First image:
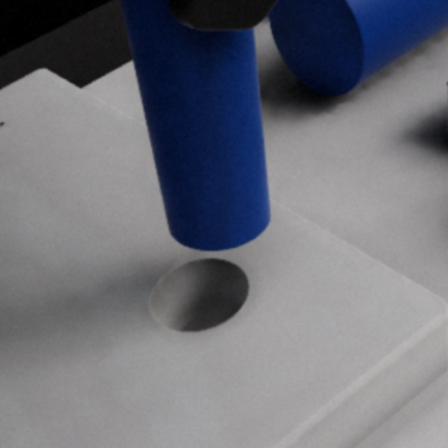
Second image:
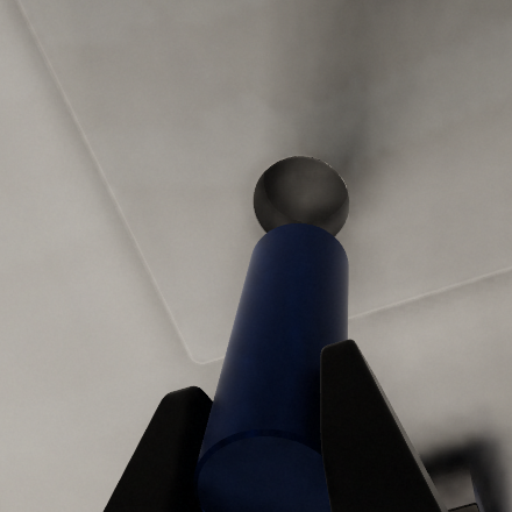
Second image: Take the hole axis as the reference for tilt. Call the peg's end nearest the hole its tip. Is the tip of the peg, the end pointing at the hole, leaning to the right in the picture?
No
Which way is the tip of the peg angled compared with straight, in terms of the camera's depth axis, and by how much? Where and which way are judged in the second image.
Toward the camera, 5.6°
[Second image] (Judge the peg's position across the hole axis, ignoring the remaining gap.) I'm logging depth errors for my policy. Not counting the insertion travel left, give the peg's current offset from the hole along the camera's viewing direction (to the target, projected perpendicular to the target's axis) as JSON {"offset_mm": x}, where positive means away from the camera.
{"offset_mm": 6}
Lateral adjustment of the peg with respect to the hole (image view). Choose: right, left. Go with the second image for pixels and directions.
Left
